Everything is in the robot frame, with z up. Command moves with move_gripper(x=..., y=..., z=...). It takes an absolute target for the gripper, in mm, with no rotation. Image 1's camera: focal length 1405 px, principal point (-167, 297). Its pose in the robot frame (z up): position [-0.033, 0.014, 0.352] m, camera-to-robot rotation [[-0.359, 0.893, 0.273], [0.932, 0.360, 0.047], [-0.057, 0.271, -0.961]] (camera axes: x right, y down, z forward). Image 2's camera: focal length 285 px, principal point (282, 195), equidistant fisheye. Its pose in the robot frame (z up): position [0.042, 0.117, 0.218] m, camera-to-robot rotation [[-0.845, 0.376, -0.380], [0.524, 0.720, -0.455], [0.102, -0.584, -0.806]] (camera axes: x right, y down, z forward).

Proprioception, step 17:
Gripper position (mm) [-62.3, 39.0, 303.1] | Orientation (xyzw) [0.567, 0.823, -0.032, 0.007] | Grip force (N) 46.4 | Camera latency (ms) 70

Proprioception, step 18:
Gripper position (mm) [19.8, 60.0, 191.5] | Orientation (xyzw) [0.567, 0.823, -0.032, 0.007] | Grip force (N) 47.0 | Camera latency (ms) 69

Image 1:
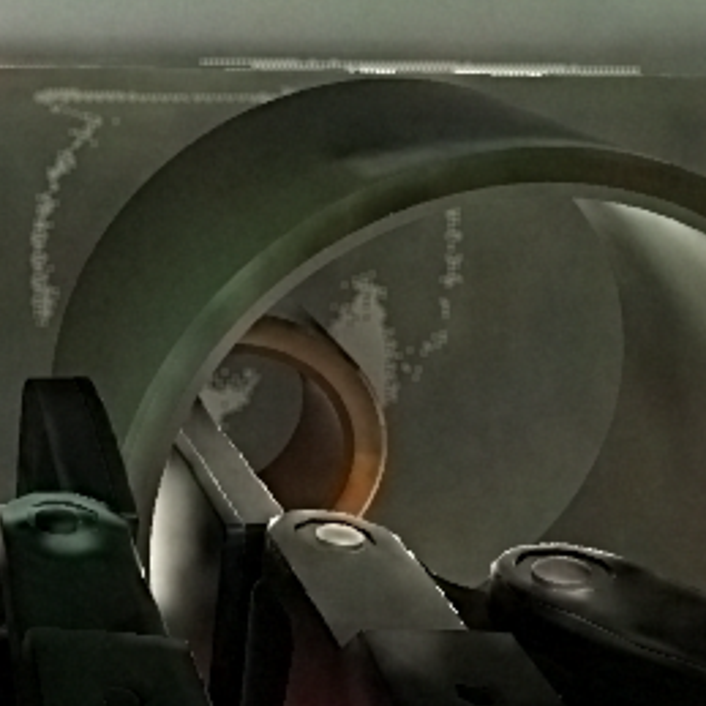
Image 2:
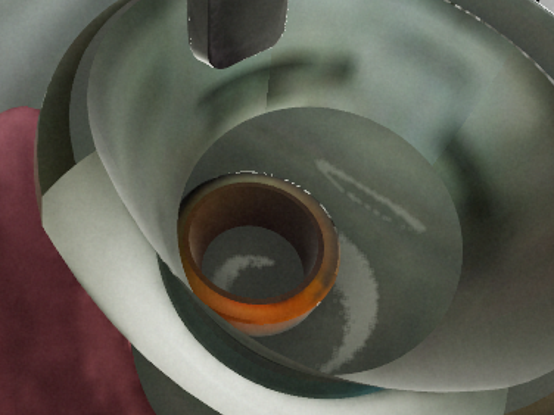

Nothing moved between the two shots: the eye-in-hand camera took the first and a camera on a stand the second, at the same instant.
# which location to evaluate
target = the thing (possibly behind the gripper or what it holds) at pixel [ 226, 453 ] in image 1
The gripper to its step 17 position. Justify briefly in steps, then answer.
Now at [19.8, 60.0, 191.5]
Move by [-82.1, -21.0, 111.6]
x: 19.8 - 82.1 = -62.3
y: 60.0 - 21.0 = 39.0
z: 191.5 + 111.6 = 303.1
Answer: move_gripper(x=-62.3, y=39.0, z=303.1)

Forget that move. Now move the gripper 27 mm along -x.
move_gripper(x=-7.2, y=60.0, z=191.5)

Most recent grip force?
47.0 N

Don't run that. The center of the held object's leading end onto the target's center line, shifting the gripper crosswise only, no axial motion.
move_gripper(x=38.2, y=52.0, z=191.5)
